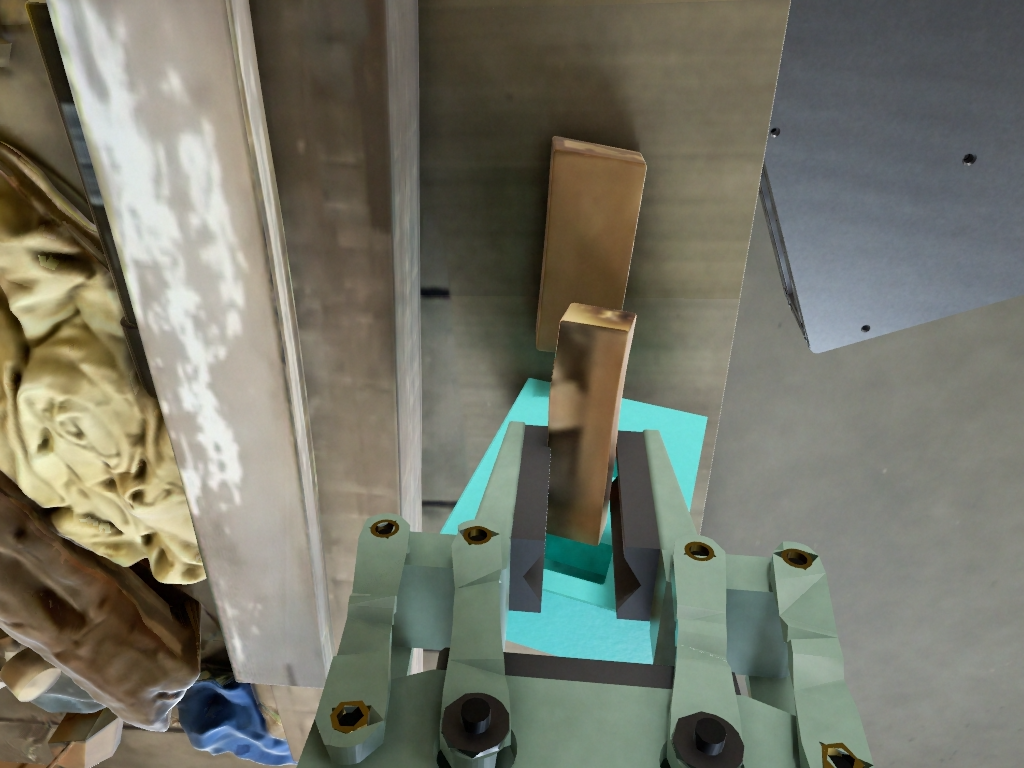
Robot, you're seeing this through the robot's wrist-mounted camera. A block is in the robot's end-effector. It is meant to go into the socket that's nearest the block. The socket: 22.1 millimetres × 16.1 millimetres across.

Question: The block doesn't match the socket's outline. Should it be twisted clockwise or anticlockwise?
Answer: anticlockwise
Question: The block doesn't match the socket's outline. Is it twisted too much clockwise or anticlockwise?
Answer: clockwise
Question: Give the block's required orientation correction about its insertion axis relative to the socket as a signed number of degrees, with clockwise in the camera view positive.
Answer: -2°
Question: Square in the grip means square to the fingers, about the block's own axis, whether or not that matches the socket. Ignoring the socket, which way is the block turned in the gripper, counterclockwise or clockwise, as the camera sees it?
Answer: It's turned clockwise in the gripper.
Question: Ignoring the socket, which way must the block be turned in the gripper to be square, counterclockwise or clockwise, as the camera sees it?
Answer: It must be turned counterclockwise in the gripper.
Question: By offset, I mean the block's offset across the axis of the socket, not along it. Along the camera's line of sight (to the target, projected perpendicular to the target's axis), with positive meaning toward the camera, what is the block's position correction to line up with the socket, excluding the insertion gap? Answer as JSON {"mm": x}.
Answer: {"mm": 3}
